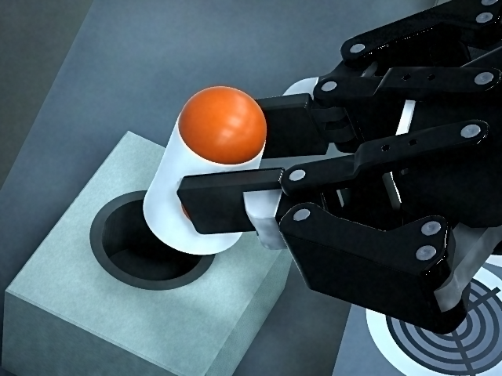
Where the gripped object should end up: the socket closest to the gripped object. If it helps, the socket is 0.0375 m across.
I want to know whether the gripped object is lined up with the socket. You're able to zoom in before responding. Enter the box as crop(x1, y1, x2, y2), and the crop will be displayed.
crop(50, 50, 350, 350)
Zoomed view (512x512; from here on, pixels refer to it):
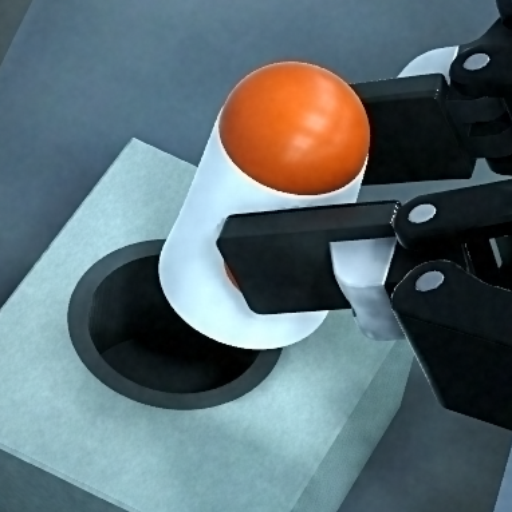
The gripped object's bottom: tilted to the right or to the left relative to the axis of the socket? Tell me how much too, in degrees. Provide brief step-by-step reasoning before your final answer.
Bottom at (245, 278)
50 mm back along its center line: (299, 117)
If it were straight, that would be at (276, 114)
The difference has a component of 23.2 px to the right
At about 5.2 px/mm, that's 23.2 / 5.2 = 4.5 mm
Its top leans asin(4.5 / 50) = 5° that way, so its bottom points to the left
So: left, 5°
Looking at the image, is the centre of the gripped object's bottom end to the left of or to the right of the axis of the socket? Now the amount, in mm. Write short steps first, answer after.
Bottom at (245, 278), socket at (176, 322)
Gap along the axis ≈ 17.3 mm
Pushed straight in, it lands at (236, 330)
Its miss has a component of 60.0 px to the right
Scale that way ≈ 4.74 px/mm
Offset = 60.0 / 4.74 = 12.7 mm
So: right, 12.7 mm
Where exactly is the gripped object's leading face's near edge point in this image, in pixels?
(234, 346)
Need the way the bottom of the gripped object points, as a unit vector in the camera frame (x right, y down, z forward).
[-0.23, 0.63, 0.74]
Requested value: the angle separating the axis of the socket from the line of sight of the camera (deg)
39°
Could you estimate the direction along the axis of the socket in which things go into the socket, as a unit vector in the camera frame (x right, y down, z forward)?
[-0.15, 0.64, 0.75]
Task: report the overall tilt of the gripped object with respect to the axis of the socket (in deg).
5°
